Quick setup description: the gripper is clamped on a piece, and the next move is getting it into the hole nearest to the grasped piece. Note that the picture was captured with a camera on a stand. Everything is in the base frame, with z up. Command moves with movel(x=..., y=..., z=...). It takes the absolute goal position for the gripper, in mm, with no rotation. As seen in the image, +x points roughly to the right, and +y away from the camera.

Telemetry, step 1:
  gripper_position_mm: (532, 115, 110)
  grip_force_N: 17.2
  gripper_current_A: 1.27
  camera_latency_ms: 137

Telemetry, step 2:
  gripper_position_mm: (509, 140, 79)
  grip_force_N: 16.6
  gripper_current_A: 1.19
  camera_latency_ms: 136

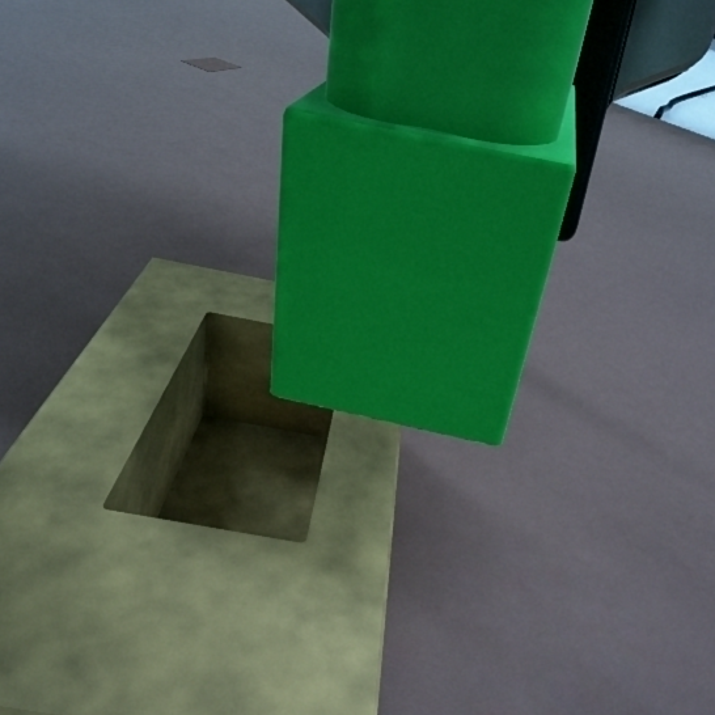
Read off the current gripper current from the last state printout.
1.19 A
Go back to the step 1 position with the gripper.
movel(x=532, y=115, z=110)
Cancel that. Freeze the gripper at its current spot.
movel(x=509, y=140, z=79)
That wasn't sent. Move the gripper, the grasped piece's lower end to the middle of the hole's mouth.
movel(x=481, y=146, z=50)
